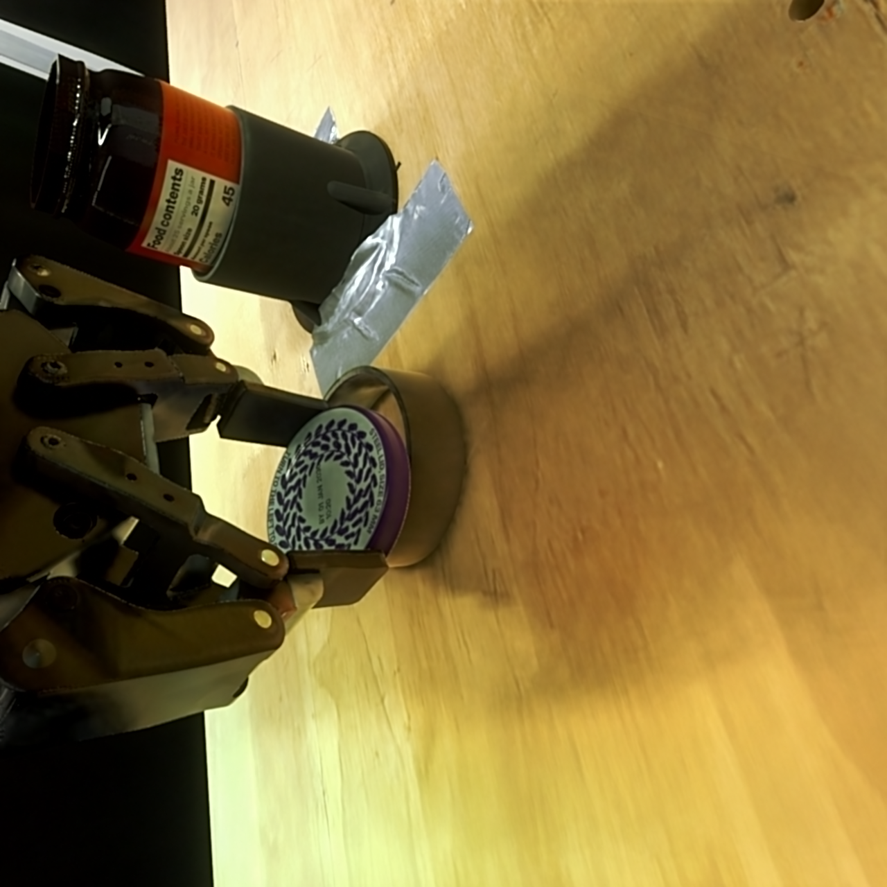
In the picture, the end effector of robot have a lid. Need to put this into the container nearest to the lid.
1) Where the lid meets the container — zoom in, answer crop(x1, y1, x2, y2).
crop(200, 240, 640, 680)
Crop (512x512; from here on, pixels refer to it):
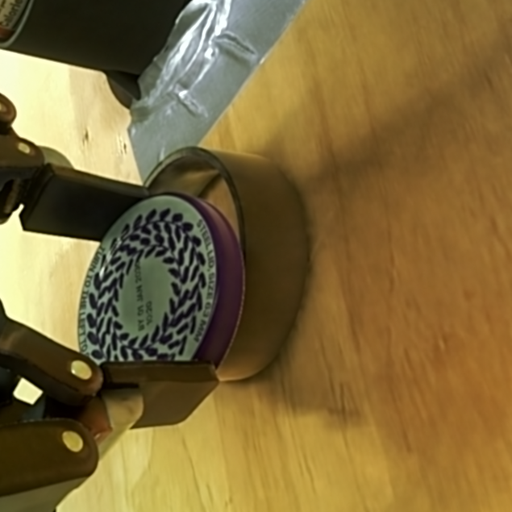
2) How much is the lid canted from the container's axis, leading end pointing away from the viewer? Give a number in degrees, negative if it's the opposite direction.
9
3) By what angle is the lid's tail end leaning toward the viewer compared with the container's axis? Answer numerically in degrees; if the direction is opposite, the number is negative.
9
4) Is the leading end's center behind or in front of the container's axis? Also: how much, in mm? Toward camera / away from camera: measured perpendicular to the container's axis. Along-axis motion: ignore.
in front, 25.8 mm
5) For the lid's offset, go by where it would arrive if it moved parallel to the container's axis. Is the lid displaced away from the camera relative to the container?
No
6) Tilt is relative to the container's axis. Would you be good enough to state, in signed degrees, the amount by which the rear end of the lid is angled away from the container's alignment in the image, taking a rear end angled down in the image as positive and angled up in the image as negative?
-9°
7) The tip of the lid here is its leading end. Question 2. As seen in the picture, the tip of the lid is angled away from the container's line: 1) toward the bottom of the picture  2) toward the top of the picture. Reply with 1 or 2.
1
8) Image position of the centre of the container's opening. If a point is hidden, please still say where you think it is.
(175, 265)
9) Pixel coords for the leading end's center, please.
(165, 301)
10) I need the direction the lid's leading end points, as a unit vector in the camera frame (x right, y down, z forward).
[0.64, 0.26, 0.72]
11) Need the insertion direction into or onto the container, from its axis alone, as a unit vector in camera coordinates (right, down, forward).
[0.77, 0.10, 0.63]
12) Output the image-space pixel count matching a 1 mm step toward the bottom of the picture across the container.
2.9
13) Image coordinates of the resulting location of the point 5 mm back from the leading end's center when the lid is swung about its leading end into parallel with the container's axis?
(151, 301)
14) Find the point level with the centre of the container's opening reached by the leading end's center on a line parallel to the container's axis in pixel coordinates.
(215, 304)
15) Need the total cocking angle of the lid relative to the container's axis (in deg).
13°
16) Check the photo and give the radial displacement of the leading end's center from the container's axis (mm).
28.5 mm
